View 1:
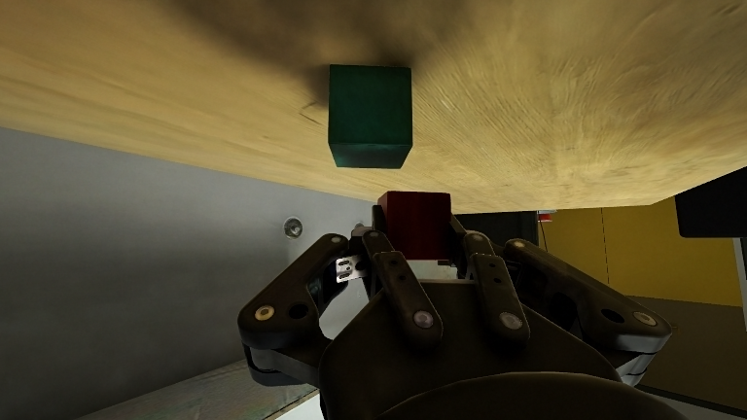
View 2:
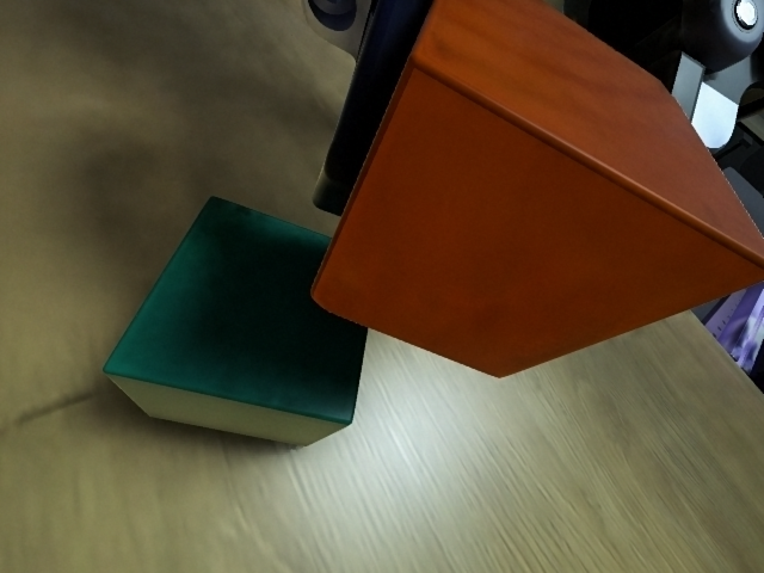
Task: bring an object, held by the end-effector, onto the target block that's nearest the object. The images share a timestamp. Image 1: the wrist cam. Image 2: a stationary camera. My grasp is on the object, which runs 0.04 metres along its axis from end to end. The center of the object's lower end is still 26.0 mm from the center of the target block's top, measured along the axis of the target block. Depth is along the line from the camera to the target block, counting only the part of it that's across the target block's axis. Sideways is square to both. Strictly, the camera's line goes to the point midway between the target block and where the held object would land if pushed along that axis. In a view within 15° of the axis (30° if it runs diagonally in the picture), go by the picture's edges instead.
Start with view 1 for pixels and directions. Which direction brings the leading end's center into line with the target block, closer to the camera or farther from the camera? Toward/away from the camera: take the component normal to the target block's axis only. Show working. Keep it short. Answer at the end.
View 1: leading end at (410, 196), target block at (369, 158)
View 2: leading end at (424, 262), target block at (275, 297)
Let g be the gap along the axis, d the offset away from view 1's camera, and s the offset to the right in view 1
s ≈ 27.2 mm
In view 1 it looks 23.6 mm out along the axis: 0.95 g + 0.3 d - 0.02 s = 23.6
In view 2 it looks 13.9 mm out along the axis: 0.47 g - 0.88 d + 0.02 s = 13.9
Solving: g = 25.8 mm, d = -1.4 mm
So: farther
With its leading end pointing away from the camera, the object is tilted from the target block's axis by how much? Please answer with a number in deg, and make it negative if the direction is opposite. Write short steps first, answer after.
If it were straight, the object would be seen about 81° from end-on
It's seen about 81° from end-on
Its rear end leans 81 - 81 = 0°
So: 0
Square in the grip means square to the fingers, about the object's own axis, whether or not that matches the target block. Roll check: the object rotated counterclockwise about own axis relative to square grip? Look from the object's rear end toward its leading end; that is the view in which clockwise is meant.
no
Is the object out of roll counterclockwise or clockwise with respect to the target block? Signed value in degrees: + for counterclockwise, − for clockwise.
-5
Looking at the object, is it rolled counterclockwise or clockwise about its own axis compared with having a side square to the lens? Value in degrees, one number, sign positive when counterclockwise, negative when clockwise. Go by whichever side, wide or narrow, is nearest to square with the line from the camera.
-16
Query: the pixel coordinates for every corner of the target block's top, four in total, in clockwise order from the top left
(327, 144), (413, 146), (401, 169), (336, 168)
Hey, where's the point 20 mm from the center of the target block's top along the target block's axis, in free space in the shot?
(369, 187)
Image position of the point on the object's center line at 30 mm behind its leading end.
(410, 242)
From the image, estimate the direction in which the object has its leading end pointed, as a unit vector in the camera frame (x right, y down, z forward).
[0.01, -0.99, 0.10]
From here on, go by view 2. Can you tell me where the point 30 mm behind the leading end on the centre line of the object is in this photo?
(528, 144)
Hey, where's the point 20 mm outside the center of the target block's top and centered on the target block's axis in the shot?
(287, 251)
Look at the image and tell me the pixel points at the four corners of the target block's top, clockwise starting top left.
(210, 191), (382, 253), (353, 426), (96, 371)
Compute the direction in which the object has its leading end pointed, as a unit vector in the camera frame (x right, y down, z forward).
[-0.37, 0.47, 0.80]
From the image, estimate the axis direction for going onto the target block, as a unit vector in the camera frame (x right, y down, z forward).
[-0.37, 0.48, 0.79]
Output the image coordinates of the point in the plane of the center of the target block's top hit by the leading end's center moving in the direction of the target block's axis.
(378, 313)
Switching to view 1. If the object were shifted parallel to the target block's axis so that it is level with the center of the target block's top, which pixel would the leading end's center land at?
(410, 157)
